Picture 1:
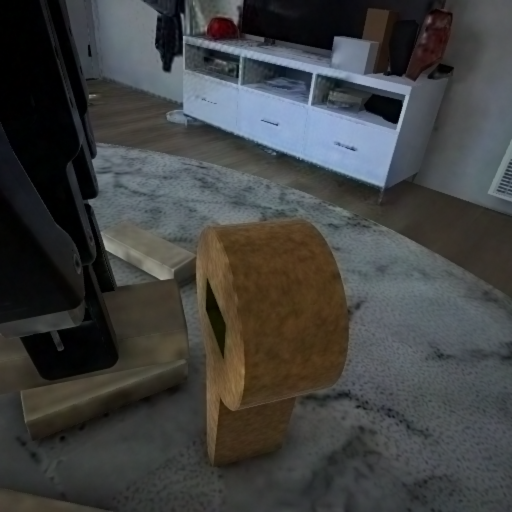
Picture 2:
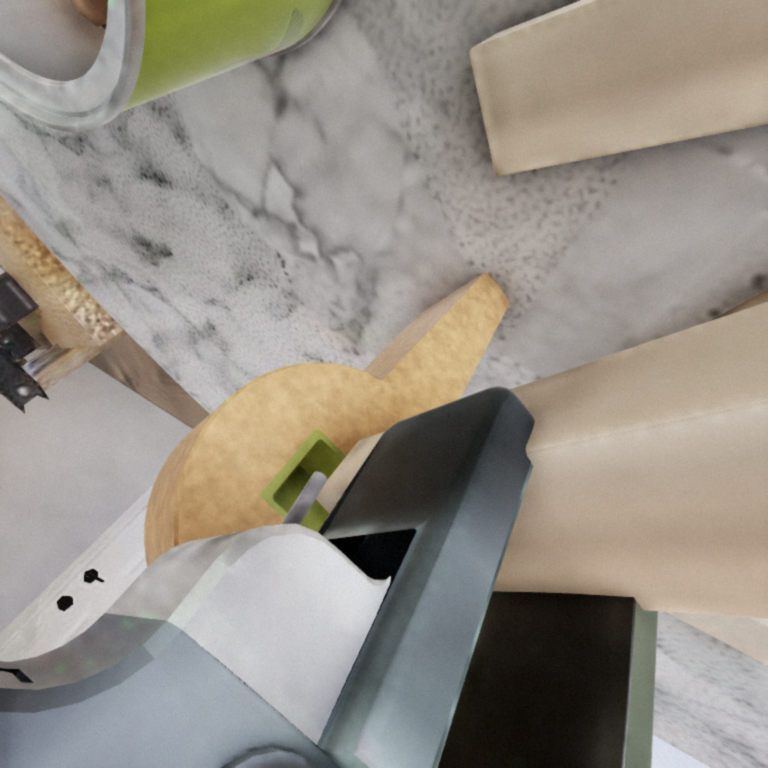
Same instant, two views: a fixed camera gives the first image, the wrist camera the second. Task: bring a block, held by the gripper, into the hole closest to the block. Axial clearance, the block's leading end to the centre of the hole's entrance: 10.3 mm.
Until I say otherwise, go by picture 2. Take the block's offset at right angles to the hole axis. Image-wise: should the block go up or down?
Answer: Up

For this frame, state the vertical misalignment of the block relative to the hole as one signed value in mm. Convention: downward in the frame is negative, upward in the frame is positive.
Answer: -1.8 mm

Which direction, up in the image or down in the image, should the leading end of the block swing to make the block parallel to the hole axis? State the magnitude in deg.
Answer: Up, 1 degree

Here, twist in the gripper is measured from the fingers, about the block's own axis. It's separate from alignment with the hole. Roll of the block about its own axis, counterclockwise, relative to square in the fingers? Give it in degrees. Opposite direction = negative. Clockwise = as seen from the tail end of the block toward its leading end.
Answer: -2

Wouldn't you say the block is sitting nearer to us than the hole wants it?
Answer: No

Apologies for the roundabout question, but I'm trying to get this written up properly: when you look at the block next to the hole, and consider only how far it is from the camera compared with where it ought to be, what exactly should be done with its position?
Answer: Move it closer to the camera

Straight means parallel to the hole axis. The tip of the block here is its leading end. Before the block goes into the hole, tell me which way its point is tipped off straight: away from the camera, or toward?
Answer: Toward

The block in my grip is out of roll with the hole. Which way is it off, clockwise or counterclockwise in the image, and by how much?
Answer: Clockwise, by 3°.

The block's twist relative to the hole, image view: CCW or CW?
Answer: CW

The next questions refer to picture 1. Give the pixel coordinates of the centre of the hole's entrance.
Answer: (214, 316)

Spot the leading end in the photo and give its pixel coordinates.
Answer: (183, 316)

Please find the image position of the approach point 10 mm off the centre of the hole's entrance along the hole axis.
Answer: (185, 321)

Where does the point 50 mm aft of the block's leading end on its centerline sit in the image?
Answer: (22, 343)

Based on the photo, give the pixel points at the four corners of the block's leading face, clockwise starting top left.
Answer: (177, 276), (187, 328), (190, 358), (180, 306)

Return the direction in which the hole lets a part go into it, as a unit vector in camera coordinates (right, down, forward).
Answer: [0.94, -0.11, 0.32]

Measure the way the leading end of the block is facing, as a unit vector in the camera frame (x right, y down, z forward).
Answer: [0.96, -0.14, 0.24]

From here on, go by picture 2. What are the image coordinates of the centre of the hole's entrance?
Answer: (342, 510)

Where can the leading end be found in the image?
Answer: (379, 515)

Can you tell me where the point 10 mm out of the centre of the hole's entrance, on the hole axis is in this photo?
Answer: (368, 506)

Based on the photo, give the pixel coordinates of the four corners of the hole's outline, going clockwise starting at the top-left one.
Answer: (320, 437), (404, 520), (365, 585), (270, 497)

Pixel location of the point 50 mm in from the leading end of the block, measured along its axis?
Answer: (667, 478)

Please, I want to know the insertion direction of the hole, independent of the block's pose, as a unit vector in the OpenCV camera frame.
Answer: [-0.55, 0.28, 0.79]

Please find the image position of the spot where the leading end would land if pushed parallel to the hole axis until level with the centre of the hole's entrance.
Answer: (352, 518)

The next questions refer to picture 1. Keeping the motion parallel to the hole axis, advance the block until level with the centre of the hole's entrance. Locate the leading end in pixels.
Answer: (212, 311)

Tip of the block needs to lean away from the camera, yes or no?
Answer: Yes

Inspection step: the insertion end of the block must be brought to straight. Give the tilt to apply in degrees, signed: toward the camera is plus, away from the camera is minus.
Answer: -5°

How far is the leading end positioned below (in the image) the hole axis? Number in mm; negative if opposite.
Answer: -1.8
